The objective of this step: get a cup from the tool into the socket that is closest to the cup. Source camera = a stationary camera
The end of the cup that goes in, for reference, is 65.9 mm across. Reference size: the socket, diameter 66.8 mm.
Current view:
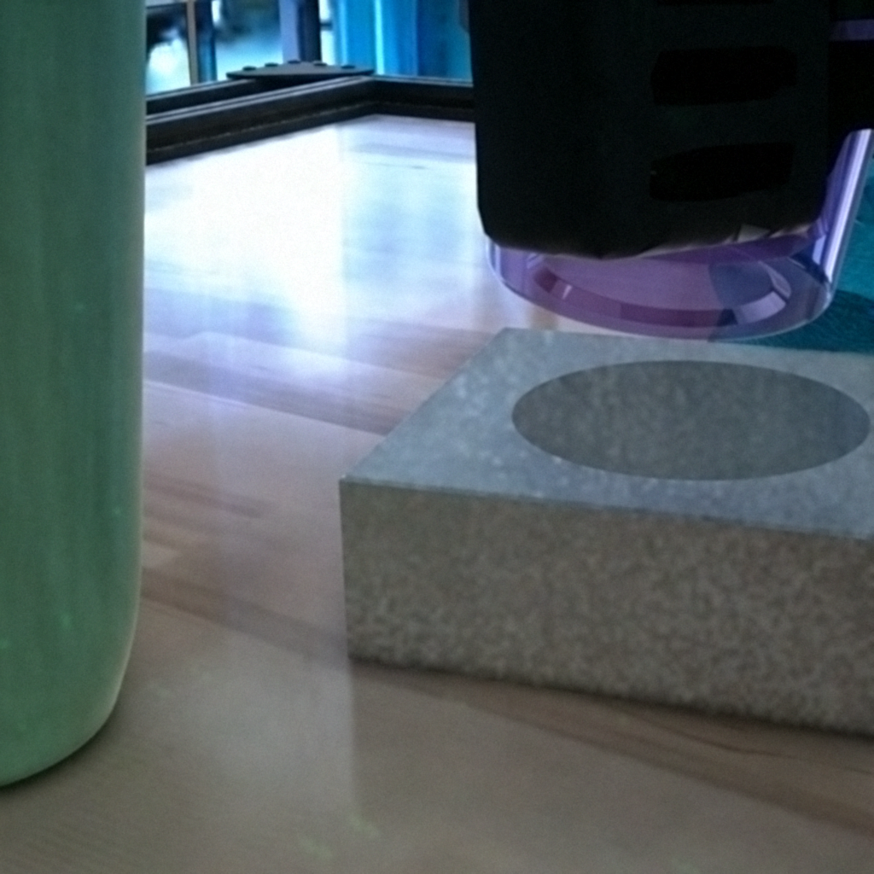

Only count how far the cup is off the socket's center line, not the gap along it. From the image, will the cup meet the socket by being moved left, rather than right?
No
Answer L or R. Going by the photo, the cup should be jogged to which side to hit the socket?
R
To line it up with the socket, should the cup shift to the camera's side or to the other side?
the other side
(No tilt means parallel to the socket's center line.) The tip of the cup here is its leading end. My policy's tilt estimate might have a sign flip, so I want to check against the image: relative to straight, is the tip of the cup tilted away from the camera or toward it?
The tip is tilted away from the camera.
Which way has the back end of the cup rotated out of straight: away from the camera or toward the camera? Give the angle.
Toward the camera, 5°
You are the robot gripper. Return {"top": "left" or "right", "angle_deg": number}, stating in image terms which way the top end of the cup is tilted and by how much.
{"top": "right", "angle_deg": 6}
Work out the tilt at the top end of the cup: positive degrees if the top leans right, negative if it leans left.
+6°
